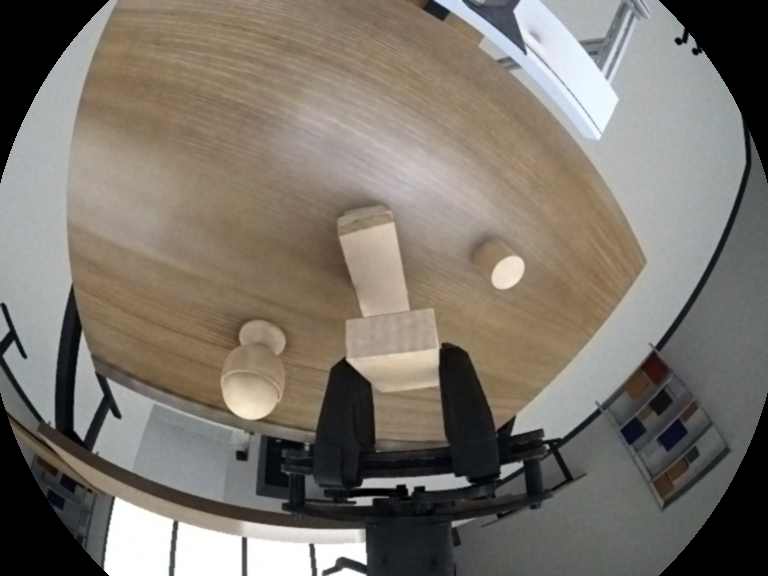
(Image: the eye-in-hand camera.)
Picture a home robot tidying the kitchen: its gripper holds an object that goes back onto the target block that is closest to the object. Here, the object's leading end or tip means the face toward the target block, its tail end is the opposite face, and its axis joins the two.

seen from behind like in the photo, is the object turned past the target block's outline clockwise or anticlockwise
anticlockwise
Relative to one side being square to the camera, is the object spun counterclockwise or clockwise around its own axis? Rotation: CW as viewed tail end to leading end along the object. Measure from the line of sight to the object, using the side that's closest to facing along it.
Counterclockwise
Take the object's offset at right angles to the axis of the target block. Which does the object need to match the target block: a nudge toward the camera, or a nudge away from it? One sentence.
It needs a nudge toward the camera.
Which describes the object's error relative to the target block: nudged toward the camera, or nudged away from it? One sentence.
It's nudged away from the camera.
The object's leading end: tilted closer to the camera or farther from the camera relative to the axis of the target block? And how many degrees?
Closer, 23 deg
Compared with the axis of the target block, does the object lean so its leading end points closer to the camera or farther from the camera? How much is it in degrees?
Closer, 23 deg
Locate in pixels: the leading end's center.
[400, 343]
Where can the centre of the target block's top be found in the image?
[377, 277]
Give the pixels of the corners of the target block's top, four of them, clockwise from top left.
[337, 235], [395, 222], [410, 311], [363, 323]
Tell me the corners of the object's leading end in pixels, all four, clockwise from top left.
[345, 319], [432, 306], [435, 358], [379, 365]
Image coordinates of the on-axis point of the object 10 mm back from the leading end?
[402, 366]
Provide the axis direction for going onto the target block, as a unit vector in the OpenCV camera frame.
[-0.16, -0.53, 0.83]
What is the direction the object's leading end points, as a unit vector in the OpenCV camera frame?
[-0.06, -0.84, 0.53]
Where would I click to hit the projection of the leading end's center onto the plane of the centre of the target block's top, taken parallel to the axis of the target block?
[382, 284]
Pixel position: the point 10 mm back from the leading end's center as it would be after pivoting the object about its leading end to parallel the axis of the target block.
[405, 360]
